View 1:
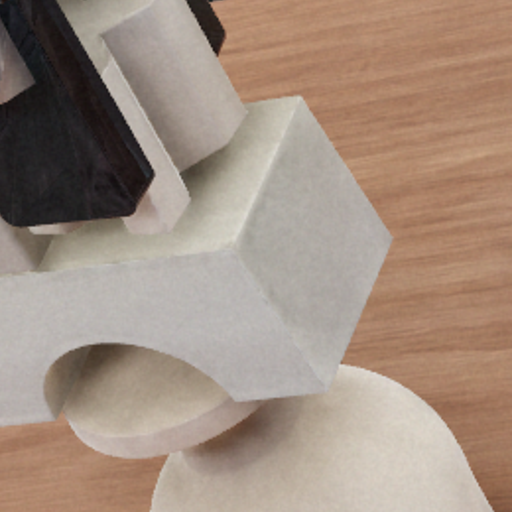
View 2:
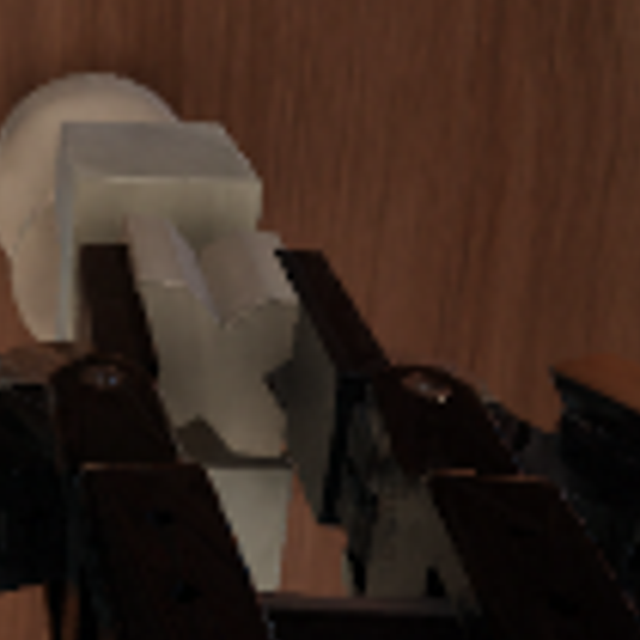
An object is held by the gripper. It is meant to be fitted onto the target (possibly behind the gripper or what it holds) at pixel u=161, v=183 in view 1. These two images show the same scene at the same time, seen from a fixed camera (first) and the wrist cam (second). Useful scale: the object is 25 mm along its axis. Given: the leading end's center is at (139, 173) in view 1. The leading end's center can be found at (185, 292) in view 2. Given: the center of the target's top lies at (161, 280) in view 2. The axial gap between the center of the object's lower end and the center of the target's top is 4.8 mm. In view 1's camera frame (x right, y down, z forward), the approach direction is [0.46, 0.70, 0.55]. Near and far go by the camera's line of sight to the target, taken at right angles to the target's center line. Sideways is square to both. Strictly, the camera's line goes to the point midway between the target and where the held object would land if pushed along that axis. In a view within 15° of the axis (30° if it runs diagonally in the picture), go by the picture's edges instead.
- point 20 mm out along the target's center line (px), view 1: (91, 77)
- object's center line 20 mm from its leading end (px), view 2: (205, 354)
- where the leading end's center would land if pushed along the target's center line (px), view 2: (180, 278)
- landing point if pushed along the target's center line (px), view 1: (156, 198)

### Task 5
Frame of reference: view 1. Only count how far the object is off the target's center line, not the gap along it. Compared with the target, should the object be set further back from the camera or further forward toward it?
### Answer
Further back

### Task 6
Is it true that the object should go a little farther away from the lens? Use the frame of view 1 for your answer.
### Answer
Yes

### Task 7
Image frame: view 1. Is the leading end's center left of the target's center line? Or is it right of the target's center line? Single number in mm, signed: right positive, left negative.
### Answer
-2

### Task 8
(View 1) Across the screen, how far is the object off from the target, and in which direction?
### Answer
2 mm to the left

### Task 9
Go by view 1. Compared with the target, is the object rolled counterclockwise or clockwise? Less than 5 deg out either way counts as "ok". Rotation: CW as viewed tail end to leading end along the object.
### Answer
clockwise

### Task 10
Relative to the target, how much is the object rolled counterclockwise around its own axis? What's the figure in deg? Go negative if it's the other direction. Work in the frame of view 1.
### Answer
-6.5

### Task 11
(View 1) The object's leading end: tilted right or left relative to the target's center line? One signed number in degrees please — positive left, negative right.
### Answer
3.3

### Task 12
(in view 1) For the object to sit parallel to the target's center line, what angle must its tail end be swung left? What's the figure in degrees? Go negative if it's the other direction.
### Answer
3.3
